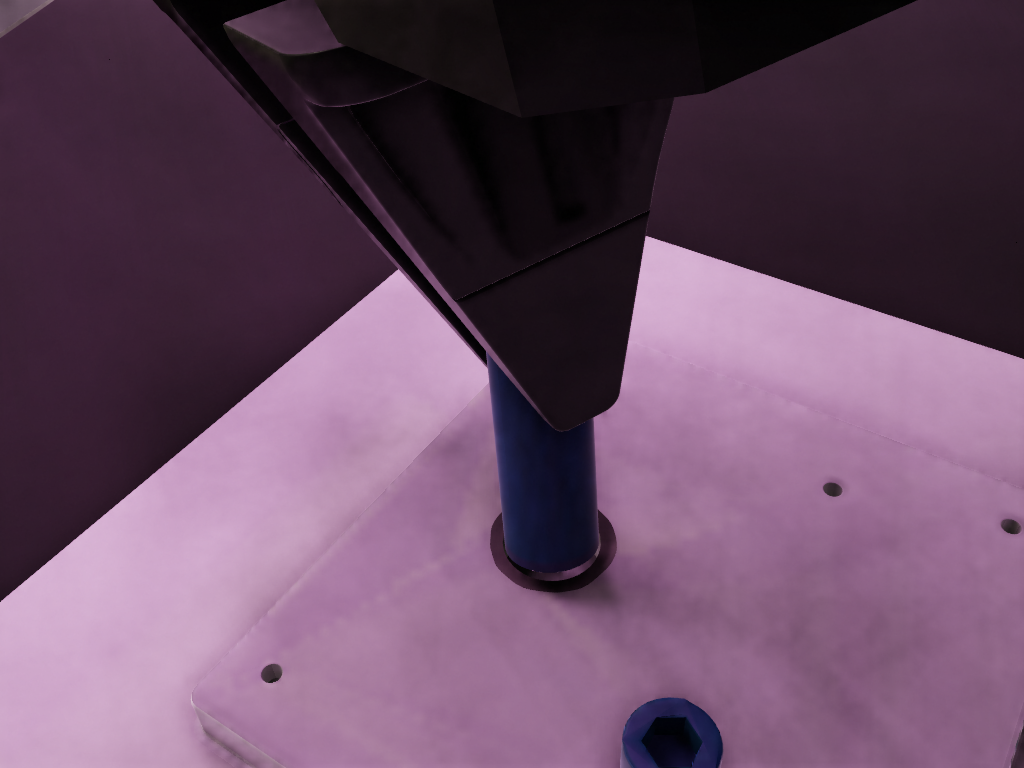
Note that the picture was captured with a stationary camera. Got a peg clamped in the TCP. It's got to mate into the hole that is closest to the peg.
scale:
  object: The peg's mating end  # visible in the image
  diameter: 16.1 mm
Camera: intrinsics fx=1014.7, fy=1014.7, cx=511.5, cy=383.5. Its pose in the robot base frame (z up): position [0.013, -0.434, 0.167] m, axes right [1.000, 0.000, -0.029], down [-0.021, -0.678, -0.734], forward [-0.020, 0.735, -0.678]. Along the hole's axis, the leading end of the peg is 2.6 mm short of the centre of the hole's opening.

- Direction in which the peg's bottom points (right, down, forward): [0.08, 0.88, 0.47]
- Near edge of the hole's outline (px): (551, 581)

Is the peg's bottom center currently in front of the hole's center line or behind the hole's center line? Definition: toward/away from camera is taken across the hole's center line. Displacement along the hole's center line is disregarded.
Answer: In front

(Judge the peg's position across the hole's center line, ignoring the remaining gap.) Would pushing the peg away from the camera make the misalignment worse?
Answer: No

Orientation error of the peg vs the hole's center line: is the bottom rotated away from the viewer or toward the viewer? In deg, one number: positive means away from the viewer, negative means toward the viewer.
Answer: -14

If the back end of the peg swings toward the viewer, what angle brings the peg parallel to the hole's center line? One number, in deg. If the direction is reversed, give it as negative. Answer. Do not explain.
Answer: 14
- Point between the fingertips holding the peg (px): (542, 387)

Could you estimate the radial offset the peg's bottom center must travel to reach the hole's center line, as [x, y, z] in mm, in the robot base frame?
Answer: [0.0, 2.9, 0.0]
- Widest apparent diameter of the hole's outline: 98 px
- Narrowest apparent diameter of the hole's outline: 77 px

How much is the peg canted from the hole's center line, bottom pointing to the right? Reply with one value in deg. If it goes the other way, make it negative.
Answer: 3

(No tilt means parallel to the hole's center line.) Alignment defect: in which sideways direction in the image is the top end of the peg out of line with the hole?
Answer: Left
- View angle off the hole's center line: 38 degrees
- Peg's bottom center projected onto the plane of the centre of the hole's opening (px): (552, 554)
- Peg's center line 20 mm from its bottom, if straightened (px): (551, 464)

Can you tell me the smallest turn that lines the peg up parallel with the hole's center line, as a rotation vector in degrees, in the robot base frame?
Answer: [14, 3, 0]

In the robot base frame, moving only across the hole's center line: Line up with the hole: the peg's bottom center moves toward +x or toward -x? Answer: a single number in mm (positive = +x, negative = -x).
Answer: 0.0
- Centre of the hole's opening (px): (551, 540)
